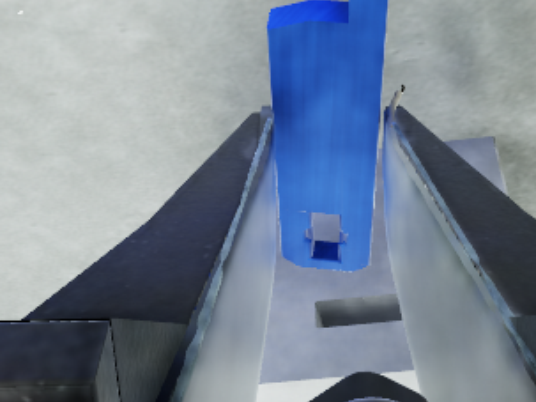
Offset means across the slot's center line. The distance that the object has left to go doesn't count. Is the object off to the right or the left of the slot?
It's off to the left.
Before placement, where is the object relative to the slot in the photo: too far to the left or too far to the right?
It's too far to the left.
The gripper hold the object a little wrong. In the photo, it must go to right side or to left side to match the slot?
Right side
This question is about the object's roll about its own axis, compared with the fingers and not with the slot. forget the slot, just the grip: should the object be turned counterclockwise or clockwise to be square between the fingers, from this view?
counterclockwise
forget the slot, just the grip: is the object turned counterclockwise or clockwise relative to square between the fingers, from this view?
clockwise
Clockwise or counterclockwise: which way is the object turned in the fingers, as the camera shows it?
clockwise
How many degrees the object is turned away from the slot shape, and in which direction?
9° clockwise
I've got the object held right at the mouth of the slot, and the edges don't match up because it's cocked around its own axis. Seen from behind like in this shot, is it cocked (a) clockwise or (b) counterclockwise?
a
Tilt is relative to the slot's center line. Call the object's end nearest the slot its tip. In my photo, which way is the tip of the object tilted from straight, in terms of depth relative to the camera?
Away from the camera
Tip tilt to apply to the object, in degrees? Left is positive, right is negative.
-7°
